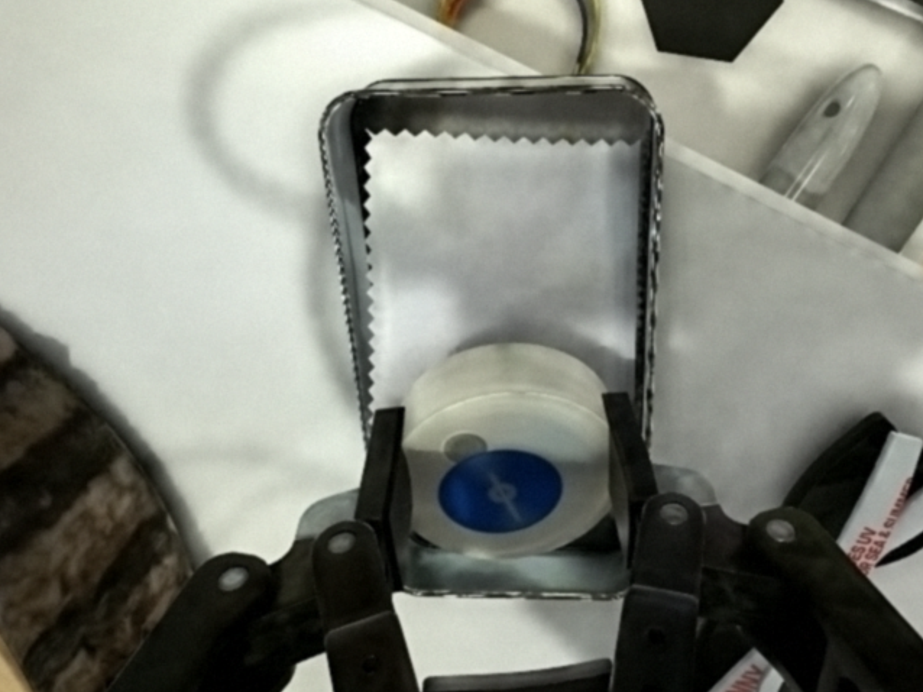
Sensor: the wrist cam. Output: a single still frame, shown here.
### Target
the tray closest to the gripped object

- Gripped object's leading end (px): (506, 427)
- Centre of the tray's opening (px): (502, 385)
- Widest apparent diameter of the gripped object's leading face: 216 px
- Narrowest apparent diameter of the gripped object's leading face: 159 px
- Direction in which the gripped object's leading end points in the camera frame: [-0.10, -0.55, 0.83]
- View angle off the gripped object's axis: 42 degrees
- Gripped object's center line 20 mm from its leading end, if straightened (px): (497, 473)
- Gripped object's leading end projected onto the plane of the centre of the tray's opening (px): (509, 414)
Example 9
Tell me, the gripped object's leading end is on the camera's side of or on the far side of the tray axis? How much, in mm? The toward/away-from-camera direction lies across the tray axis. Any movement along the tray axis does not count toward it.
Far side, 8.4 mm
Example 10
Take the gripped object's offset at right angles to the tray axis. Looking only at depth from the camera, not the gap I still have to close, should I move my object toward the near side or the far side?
Toward the near side.
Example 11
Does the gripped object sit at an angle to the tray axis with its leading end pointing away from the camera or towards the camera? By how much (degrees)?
Towards, 7 degrees
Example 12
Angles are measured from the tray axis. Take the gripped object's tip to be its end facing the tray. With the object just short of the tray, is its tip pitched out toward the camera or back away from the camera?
Out toward the camera
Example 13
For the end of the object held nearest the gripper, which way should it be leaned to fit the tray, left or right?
left
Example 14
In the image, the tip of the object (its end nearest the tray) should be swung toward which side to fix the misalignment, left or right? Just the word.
right
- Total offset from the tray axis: 9.0 mm
